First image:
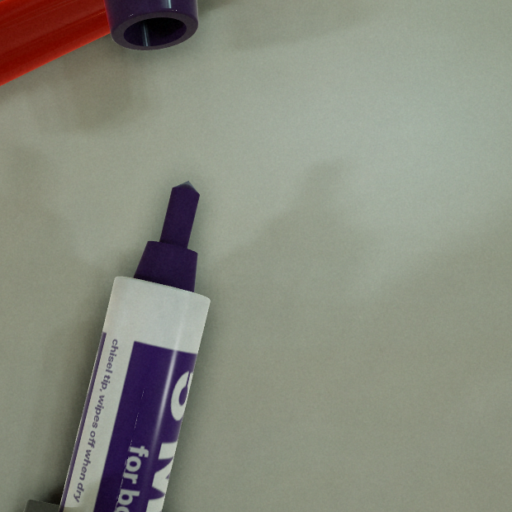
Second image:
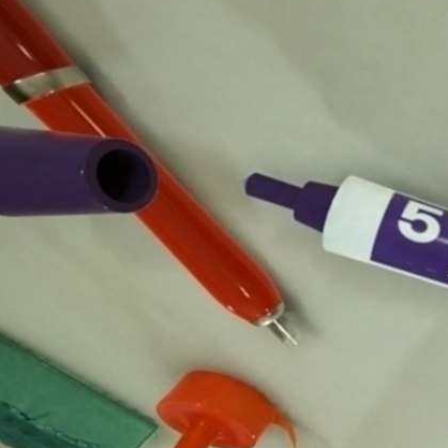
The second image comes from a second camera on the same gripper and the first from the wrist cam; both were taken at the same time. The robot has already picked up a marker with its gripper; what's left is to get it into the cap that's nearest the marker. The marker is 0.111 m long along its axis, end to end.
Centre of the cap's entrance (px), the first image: (155, 32)
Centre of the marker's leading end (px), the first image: (188, 180)
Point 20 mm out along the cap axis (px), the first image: (170, 146)
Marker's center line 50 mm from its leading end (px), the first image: (121, 461)
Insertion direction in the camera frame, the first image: [-0.13, -0.99, -0.04]
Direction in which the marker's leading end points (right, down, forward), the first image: [0.23, -0.97, 0.01]
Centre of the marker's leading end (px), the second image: (241, 180)
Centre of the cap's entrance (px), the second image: (125, 176)
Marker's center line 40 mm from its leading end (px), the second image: (433, 243)
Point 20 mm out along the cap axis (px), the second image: (221, 180)
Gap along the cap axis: 27.0 mm
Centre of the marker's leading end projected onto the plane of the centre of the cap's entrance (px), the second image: (106, 175)
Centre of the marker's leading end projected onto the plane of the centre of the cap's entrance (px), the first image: (167, 23)
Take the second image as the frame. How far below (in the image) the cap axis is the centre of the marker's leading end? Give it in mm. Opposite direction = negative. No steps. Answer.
-0.1
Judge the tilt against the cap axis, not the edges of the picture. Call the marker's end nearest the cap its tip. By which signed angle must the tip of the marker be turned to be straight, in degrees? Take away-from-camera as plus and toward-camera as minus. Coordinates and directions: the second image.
+11°
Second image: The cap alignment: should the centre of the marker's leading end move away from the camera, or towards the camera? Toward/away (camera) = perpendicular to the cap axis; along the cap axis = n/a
Away
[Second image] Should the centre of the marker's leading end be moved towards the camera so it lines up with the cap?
No
